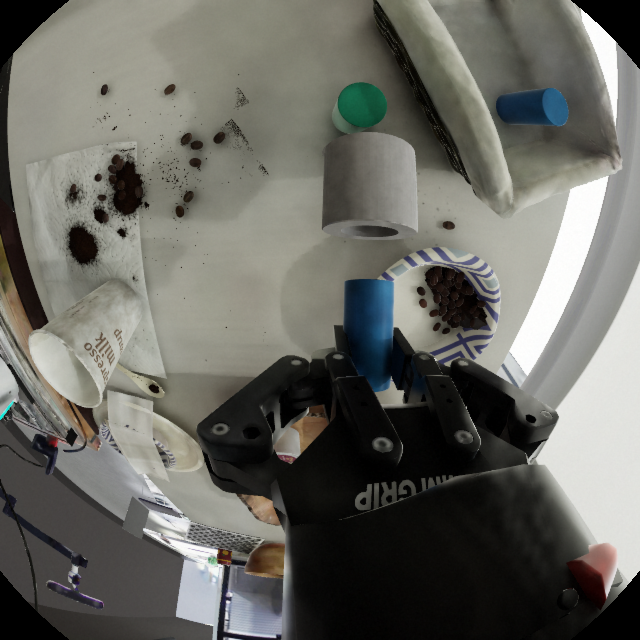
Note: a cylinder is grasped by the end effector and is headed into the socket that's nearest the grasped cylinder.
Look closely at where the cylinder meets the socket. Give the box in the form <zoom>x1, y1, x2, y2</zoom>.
<zoom>260, 180, 480, 400</zoom>
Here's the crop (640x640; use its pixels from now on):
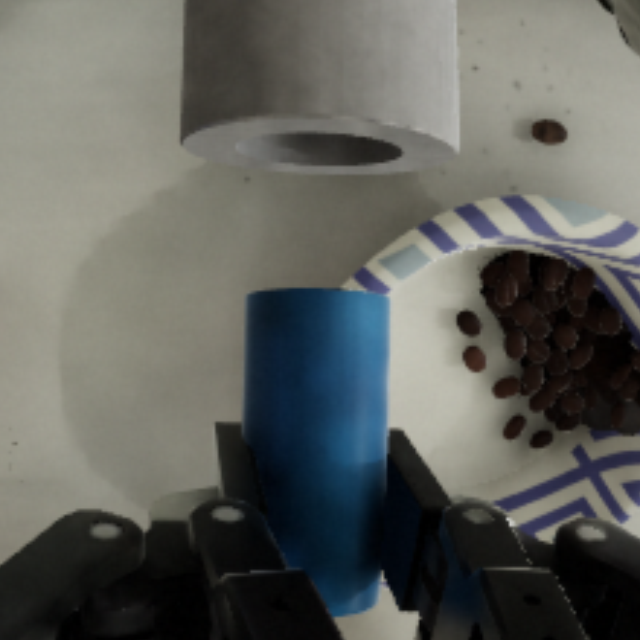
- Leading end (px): (317, 296)
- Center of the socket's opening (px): (319, 150)
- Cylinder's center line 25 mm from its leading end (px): (315, 423)
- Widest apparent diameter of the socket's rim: 167 px
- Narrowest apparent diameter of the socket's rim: 33 px
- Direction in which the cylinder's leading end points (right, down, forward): [0.02, -1.00, -0.03]
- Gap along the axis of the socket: 28.3 mm
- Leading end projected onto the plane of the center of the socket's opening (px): (321, 154)
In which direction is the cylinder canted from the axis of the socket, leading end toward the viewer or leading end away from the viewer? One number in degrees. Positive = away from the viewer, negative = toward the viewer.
+5
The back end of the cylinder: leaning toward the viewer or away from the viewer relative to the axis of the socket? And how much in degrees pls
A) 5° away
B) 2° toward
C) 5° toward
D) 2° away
C
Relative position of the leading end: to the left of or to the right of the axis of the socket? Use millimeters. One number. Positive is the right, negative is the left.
+0.5
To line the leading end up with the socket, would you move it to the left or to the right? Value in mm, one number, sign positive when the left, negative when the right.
+0.5
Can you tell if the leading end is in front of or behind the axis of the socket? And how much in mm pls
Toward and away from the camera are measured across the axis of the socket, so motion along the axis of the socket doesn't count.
Hard to tell from this view: somewhere between 2.0 mm in front and 11.0 mm behind. I'd look again from closer, or from another side.
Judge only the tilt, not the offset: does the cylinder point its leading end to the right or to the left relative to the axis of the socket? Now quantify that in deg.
1° left
